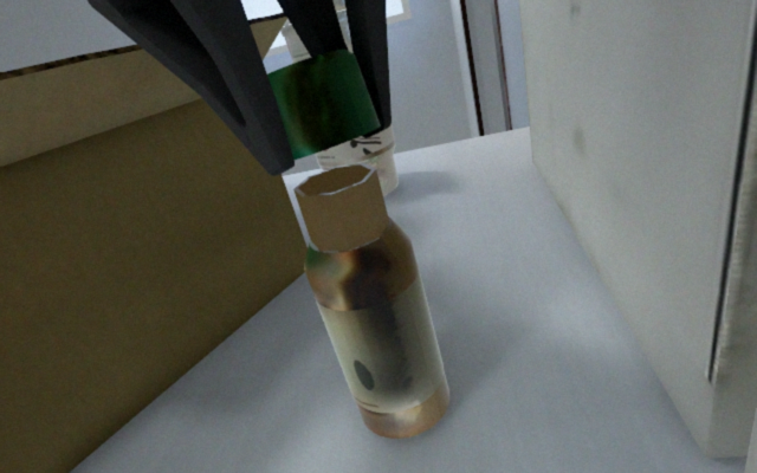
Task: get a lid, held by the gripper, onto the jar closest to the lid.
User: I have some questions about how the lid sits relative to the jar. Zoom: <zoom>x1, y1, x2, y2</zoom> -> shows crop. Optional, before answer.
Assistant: <zoom>230, 20, 470, 260</zoom>
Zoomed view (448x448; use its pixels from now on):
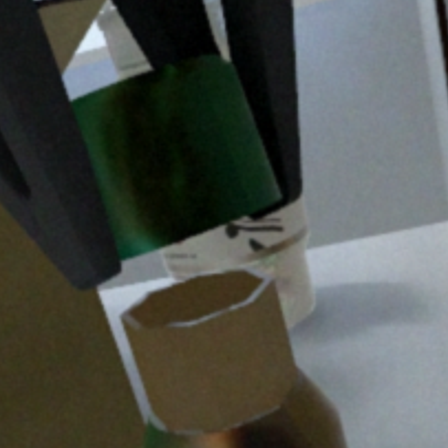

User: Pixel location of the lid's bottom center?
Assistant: (187, 231)

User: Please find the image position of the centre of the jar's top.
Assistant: (195, 296)

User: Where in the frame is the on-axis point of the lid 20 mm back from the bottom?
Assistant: (139, 106)

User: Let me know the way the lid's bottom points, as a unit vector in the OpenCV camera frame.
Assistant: [0.33, 0.90, 0.28]

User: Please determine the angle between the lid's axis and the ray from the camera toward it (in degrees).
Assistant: 86°

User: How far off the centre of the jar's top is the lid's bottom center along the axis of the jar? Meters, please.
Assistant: 0.0115 m

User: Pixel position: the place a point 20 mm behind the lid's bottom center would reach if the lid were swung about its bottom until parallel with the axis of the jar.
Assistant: (149, 103)

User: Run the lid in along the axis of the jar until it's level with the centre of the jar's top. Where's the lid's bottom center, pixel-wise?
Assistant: (206, 298)

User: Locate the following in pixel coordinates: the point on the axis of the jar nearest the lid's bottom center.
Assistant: (175, 230)

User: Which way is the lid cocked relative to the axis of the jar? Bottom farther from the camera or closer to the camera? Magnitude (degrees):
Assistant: closer, 9°

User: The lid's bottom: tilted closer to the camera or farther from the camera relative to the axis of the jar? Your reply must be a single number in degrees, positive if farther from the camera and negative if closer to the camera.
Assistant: -9

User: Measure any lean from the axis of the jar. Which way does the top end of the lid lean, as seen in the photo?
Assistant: Left

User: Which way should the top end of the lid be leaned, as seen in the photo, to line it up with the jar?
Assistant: Right

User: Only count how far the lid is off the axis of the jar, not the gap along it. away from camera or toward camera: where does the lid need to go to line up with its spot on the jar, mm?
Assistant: away from camera, 3.2 mm

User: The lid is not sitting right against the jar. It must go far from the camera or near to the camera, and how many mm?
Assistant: Far from the camera, by 3.2 mm.
